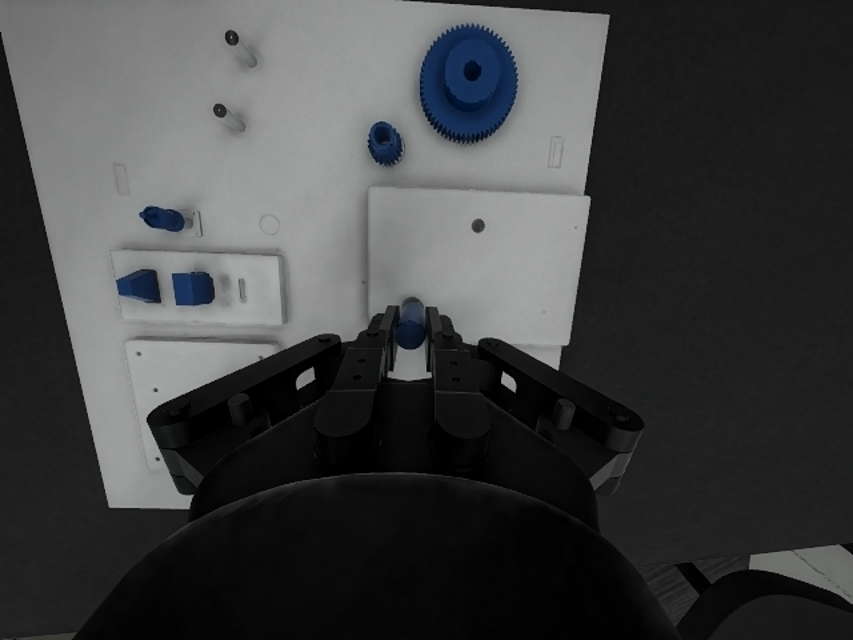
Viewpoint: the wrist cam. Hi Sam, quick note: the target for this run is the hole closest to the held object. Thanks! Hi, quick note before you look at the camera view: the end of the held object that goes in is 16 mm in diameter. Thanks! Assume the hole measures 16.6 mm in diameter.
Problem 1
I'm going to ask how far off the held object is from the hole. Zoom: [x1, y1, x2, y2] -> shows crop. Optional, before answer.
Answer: [350, 270, 490, 410]
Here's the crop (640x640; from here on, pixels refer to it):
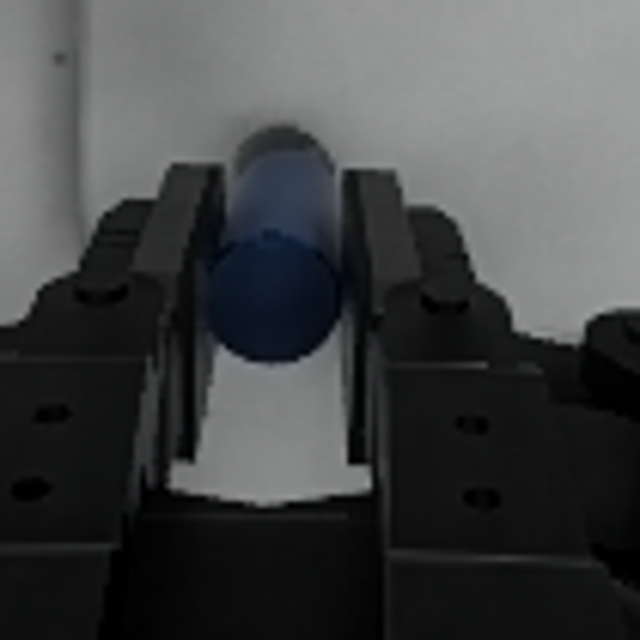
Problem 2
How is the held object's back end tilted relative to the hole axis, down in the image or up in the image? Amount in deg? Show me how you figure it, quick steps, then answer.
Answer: Leading end at [288, 199]
30 mm back along its center line: [280, 253]
If it were straight, that would be at [282, 240]
The difference has a component of 13.5 px down in the image
At about 7.54 px/mm, that's 13.5 / 7.54 = 1.8 mm
Its back end leans asin(1.8 / 30) = 3° that way, so its leading end points up in the image
Answer: 3 deg down
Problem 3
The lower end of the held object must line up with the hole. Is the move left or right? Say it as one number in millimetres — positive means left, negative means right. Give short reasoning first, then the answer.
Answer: Leading end at [288, 199], hole at [281, 179]
Gap along the axis ≈ 7.9 mm
Pushed straight in, it lands at [289, 191]
Its miss has a component of 8.3 px right
Scale that way ≈ 6.33 px/mm
Offset = 8.3 / 6.33 = 1.3 mm
Answer: +1.3
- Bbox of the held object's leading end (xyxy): [236, 148, 340, 249]
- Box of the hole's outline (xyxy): [227, 127, 333, 230]
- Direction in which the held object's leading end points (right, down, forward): [-0.01, -0.26, 0.97]
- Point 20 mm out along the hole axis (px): [276, 201]
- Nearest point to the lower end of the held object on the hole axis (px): [279, 187]
